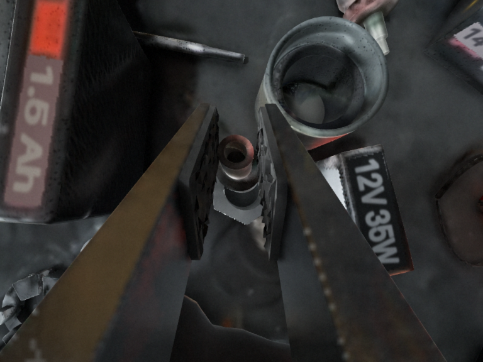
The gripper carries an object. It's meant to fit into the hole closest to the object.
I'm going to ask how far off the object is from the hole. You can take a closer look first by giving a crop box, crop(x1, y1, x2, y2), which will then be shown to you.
crop(170, 100, 280, 210)
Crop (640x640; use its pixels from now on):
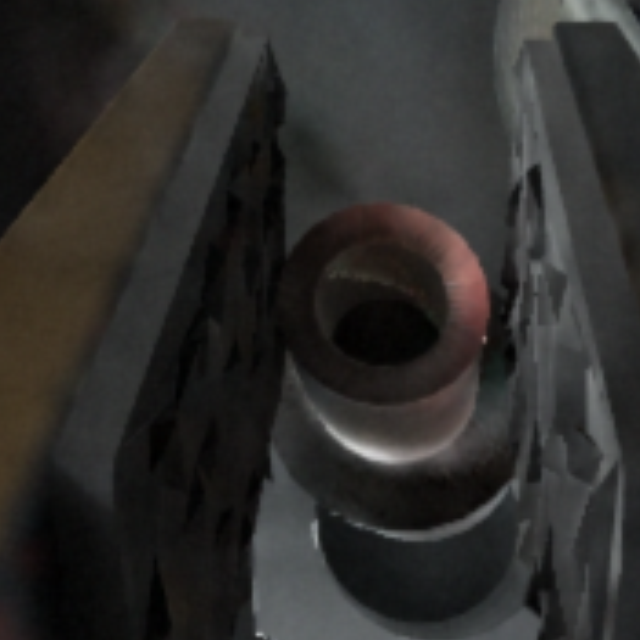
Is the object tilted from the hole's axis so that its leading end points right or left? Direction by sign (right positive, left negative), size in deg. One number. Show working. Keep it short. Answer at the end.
Leading end at (417, 437)
30 mm back along its center line: (398, 368)
If it were straight, that would be at (443, 406)
The difference has a component of 45.1 px left
At about 13.91 px/mm, that's 45.1 / 13.91 = 3.2 mm
Its tail end leans asin(3.2 / 30) = 6° that way, so its leading end points right
Answer: 6
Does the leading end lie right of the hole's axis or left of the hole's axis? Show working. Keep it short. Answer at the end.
Leading end at (417, 437), hole at (435, 515)
Gap along the axis ≈ 3.1 mm
Pushed straight in, it lands at (415, 439)
Its miss has a component of 19.7 px left
Scale that way ≈ 10.41 px/mm
Offset = 19.7 / 10.41 = 1.9 mm
Answer: left
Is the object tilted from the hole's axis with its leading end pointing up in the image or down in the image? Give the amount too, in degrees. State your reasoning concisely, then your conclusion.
Leading end at (417, 437)
30 mm back along its center line: (398, 368)
If it were straight, that would be at (443, 406)
The difference has a component of 38.7 px up in the image
At about 13.88 px/mm, that's 38.7 / 13.88 = 2.8 mm
Its tail end leans asin(2.8 / 30) = 5° that way, so its leading end points down in the image
Answer: down, 5°
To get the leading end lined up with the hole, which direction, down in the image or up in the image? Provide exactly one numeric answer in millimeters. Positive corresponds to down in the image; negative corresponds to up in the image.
7.3
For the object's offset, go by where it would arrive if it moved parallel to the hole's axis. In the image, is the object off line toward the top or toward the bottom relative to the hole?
Toward the top
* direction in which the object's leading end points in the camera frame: [0.05, 0.14, 0.99]
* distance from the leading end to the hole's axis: 7.5 mm
